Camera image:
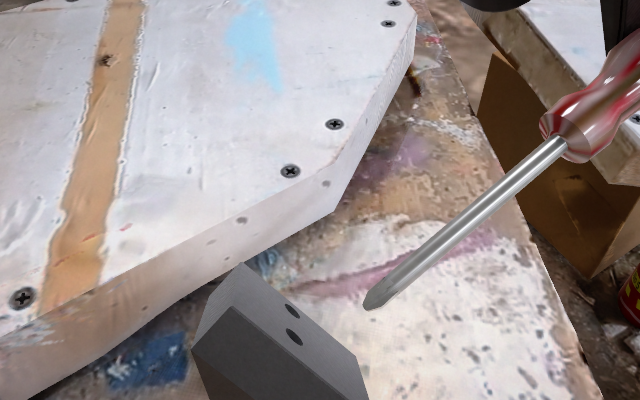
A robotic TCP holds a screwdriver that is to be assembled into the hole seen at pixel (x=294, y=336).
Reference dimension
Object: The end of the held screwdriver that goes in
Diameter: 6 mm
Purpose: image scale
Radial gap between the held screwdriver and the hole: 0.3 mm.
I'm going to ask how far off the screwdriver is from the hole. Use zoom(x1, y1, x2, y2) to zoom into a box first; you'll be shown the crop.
zoom(260, 130, 530, 400)
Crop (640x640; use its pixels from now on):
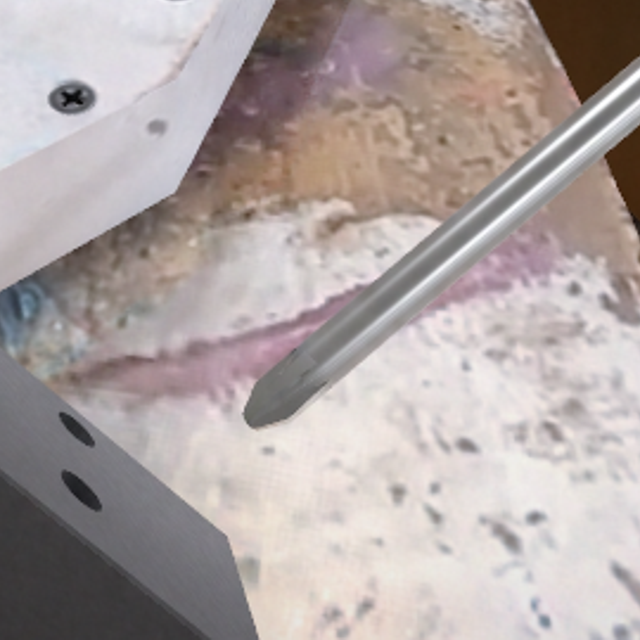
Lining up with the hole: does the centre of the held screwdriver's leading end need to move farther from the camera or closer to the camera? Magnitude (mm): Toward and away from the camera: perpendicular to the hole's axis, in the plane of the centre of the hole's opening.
5 mm farther
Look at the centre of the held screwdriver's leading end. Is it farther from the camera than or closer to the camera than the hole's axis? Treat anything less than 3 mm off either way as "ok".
closer
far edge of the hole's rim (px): (87, 485)
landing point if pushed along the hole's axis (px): (125, 553)
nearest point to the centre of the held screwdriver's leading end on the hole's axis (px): (198, 366)
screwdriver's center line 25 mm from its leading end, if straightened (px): (401, 261)
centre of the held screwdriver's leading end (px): (247, 424)
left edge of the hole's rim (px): (61, 470)
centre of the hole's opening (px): (81, 490)
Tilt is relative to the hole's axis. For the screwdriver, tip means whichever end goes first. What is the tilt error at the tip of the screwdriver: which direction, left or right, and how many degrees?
Left, 6°
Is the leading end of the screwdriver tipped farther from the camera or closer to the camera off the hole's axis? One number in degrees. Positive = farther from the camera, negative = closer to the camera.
-13
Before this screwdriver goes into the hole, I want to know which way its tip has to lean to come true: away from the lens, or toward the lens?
Away from the lens
